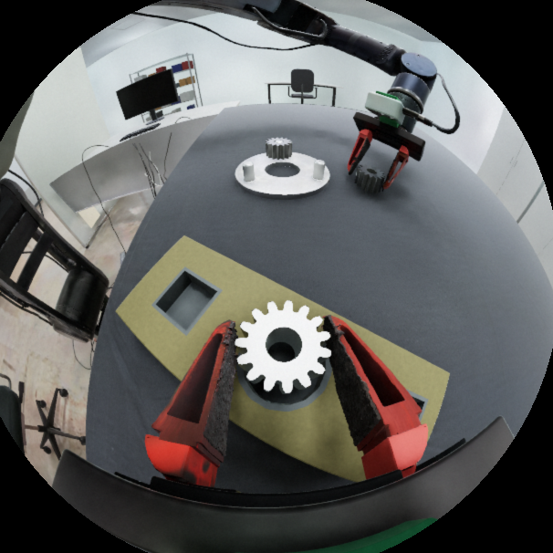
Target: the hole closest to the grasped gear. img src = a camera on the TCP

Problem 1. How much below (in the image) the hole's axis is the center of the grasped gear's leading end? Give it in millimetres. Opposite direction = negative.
-5

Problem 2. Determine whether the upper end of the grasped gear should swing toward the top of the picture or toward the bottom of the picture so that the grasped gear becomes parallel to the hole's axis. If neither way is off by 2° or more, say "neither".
neither

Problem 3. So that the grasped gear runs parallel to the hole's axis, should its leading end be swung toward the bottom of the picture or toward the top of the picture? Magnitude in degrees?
0°
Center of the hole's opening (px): (284, 363)
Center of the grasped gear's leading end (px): (281, 355)
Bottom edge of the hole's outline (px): (285, 405)
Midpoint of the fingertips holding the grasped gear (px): (281, 335)
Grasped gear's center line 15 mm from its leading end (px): (282, 349)
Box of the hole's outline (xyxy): [243, 324, 325, 404]
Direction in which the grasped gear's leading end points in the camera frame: [0.03, 0.53, 0.85]
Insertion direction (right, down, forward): [0.06, 0.53, 0.85]

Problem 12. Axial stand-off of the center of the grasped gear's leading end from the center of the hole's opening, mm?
Hard to tell when looking along the axis: probably 0 to 7 mm. A look from the side would settle it.
